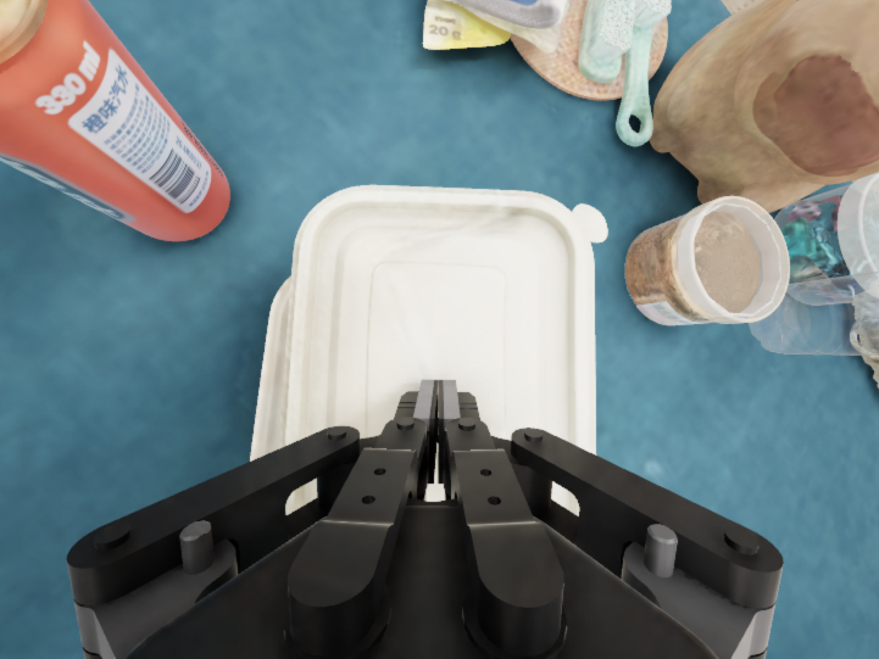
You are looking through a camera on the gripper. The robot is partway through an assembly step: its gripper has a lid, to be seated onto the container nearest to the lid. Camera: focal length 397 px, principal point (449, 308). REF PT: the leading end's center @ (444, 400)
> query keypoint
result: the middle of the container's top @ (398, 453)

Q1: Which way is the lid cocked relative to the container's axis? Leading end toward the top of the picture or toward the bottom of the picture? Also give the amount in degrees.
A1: 0°
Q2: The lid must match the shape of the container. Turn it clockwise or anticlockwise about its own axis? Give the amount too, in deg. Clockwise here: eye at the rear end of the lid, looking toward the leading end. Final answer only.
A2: 2° clockwise
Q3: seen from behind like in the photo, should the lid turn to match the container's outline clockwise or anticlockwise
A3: clockwise
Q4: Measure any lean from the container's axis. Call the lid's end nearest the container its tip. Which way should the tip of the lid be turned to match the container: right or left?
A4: Left
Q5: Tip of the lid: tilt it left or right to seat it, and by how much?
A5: Left by 14°
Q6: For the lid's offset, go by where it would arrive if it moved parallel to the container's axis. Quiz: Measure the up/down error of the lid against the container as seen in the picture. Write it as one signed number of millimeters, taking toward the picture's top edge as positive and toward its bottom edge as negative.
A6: +29.4 mm
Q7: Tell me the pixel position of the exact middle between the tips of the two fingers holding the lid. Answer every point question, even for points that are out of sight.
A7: (438, 410)
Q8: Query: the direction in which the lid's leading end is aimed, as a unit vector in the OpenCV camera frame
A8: [-0.02, 0.10, 1.00]
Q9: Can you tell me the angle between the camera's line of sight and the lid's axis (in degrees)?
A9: 8
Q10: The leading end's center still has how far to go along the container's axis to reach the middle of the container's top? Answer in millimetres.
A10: 32.5 mm
